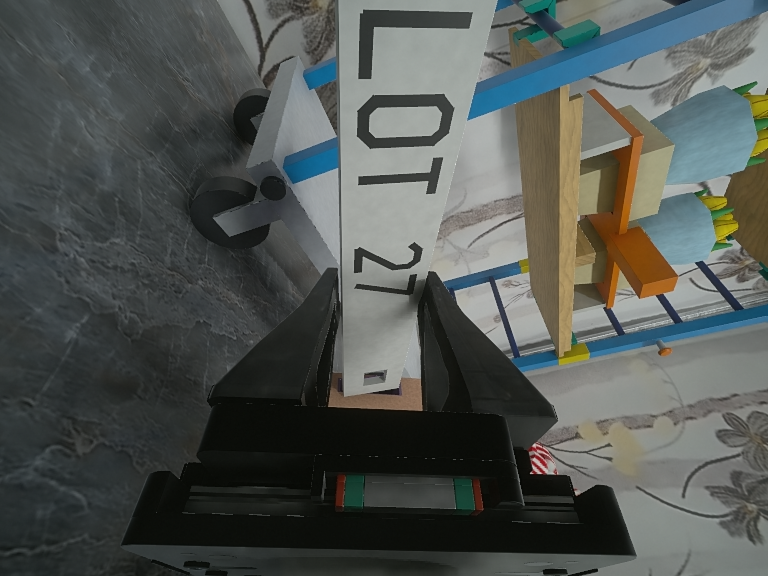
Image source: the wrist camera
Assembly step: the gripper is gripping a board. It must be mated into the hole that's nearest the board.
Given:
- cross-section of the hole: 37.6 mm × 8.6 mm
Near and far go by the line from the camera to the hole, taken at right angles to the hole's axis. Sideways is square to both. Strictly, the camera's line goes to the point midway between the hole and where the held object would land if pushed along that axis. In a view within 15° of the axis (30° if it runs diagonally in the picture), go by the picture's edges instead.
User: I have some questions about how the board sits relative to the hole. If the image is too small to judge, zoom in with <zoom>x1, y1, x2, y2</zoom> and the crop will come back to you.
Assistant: <zoom>260, 230, 480, 450</zoom>
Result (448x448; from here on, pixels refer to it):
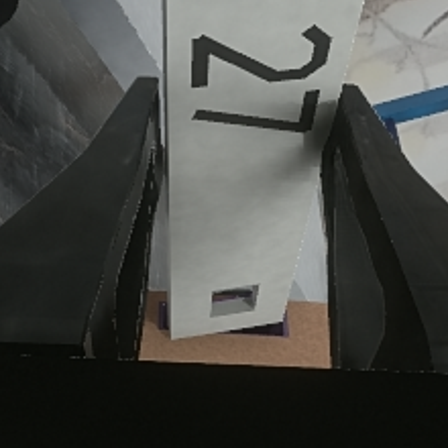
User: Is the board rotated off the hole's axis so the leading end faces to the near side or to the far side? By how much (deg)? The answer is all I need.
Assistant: Far side, 7.1 degrees
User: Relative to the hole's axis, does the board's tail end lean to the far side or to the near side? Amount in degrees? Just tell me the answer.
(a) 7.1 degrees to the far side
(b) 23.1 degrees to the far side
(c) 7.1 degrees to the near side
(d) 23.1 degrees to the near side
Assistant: c
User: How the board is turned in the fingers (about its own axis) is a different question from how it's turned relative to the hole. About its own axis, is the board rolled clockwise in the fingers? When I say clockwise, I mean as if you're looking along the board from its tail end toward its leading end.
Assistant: No
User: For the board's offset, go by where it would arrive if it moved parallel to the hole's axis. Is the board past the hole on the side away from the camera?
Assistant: No
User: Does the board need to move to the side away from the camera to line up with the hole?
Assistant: Yes
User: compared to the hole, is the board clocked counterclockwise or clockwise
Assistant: counterclockwise
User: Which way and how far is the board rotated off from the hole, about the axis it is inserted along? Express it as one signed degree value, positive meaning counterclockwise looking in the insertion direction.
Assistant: +8.7°
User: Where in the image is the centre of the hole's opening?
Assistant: (224, 319)
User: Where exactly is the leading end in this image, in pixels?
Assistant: (225, 323)
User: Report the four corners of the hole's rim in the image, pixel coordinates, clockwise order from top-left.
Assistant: (163, 302), (282, 310), (284, 336), (163, 328)
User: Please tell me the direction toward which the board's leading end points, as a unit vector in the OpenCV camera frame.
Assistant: [-0.08, 0.62, 0.78]
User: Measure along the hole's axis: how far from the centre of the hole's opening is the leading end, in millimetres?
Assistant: 3.5 mm
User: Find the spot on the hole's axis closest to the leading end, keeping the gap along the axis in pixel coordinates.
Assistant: (226, 314)
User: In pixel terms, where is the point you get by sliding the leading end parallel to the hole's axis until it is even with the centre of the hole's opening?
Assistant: (223, 328)
